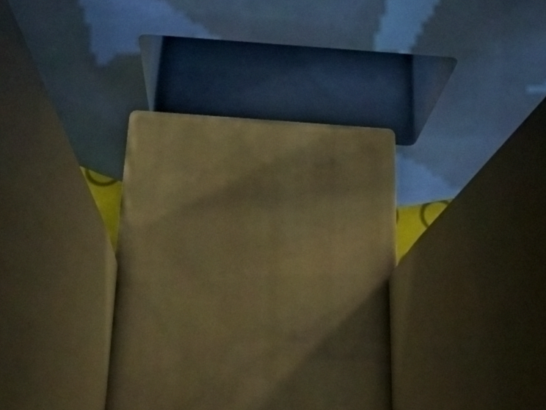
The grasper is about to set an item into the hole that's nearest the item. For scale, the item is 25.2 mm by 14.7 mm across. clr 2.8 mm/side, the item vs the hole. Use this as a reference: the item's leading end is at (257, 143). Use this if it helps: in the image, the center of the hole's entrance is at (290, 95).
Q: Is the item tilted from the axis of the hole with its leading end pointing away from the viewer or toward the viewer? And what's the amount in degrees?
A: Toward, 5°

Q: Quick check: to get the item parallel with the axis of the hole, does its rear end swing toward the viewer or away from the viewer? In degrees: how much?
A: Toward, 5°

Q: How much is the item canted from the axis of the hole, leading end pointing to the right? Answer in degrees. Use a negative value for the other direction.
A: -1

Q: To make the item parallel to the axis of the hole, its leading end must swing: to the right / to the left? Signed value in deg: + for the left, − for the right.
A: -1

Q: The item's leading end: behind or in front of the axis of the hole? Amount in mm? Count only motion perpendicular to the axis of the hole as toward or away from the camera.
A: In front, 0.6 mm

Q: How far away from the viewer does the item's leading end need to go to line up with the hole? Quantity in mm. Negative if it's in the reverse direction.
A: 0.6

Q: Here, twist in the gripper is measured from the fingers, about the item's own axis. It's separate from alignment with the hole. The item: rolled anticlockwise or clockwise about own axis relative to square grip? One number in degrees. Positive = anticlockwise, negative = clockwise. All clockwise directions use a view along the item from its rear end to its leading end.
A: -1

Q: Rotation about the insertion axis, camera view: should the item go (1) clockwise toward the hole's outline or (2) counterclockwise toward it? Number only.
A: 2

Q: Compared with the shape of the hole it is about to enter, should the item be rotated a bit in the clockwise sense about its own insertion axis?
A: No

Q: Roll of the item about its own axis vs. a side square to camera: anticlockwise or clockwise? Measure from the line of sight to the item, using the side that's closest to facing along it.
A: Clockwise

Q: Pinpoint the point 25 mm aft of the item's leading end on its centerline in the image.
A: (245, 399)

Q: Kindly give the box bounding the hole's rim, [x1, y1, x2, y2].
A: [137, 33, 460, 146]

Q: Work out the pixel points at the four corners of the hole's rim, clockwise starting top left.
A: (137, 33), (460, 57), (413, 146), (151, 126)

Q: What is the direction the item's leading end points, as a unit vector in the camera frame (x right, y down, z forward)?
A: [0.05, -0.94, 0.34]

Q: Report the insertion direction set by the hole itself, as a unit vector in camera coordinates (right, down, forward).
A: [0.06, -0.90, 0.43]

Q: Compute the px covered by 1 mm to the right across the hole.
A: 9.4

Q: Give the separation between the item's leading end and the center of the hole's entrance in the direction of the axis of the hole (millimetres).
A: 6.0 mm

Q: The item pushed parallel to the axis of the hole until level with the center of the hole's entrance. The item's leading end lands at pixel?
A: (260, 91)

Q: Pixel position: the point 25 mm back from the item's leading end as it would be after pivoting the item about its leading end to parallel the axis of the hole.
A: (241, 396)
